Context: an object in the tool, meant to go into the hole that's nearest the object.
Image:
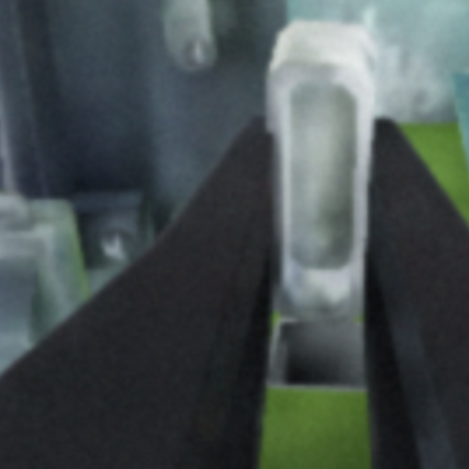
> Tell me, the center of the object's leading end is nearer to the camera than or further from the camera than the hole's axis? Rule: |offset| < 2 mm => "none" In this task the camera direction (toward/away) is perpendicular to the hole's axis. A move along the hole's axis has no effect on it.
Nearer

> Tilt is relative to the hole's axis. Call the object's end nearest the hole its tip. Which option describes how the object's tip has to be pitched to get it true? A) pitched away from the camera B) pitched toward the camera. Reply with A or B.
B

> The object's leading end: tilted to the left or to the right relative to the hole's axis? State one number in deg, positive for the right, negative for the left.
-4

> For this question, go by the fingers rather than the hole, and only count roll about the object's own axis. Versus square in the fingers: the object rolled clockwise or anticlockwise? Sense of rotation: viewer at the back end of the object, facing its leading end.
Clockwise
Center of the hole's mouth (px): [321, 353]
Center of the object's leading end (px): [318, 291]
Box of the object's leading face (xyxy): [271, 258, 363, 325]
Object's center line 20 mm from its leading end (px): [322, 160]
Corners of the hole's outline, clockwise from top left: [280, 321], [371, 324], [366, 387], [267, 383]
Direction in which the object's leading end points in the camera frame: [-0.02, 0.89, 0.46]

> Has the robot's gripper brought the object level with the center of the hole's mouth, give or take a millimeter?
No
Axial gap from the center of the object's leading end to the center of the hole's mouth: 12 mm
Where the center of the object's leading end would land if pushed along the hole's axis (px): [323, 368]
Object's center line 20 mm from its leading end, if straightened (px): [310, 150]
